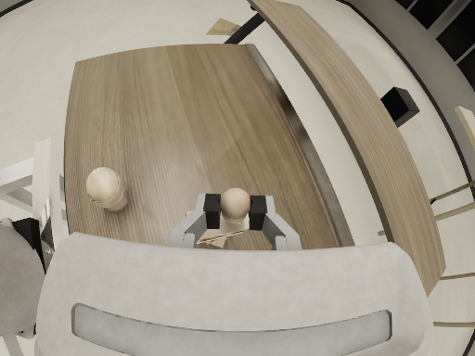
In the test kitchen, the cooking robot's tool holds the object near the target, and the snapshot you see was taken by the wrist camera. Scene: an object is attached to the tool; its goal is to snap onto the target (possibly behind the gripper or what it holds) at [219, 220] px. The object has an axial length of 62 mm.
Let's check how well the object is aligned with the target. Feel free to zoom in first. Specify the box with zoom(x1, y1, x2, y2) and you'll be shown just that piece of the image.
zoom(160, 150, 290, 280)
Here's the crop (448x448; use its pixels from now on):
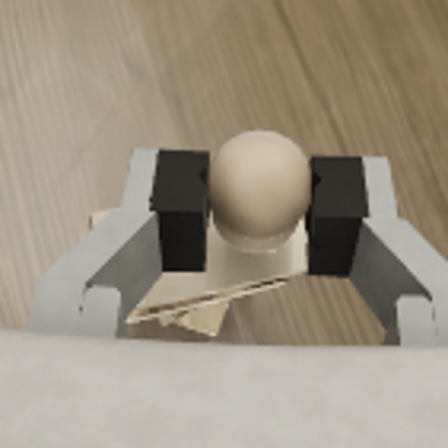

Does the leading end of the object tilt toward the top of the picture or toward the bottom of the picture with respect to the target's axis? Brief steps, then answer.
Leading end at (255, 208)
50 mm back along its center line: (274, 191)
If it were straight, that would be at (312, 154)
The difference has a component of 37.6 px toward the bottom of the picture
At about 4.93 px/mm, that's 37.6 / 4.93 = 7.6 mm
Its top leans asin(7.6 / 50) = 9° that way, so its leading end points toward the top of the picture
=> Up

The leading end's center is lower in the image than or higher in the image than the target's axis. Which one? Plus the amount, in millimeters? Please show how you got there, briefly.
Leading end at (255, 208), target at (204, 241)
Gap along the axis ≈ 20.5 mm
Pushed straight on, it lands at (239, 222)
Its miss has a component of 19.9 px toward the top of the picture
Scale that way ≈ 3.43 px/mm
Offset = 19.9 / 3.43 = 5.8 mm
=> Higher, 5.8 mm

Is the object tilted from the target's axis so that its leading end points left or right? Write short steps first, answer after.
Leading end at (255, 208)
50 mm back along its center line: (274, 191)
If it were straight, that would be at (312, 154)
The difference has a component of 36.4 px left
At about 4.9 px/mm, that's 36.4 / 4.9 = 7.4 mm
Its top leans asin(7.4 / 50) = 9° that way, so its leading end points right
=> Right
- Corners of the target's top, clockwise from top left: (89, 211), (291, 173), (316, 266), (110, 312)
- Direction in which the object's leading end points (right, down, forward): [-0.09, 0.22, 0.97]
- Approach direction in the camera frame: [-0.24, 0.35, 0.90]
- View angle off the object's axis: 6°
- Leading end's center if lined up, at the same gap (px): (217, 227)
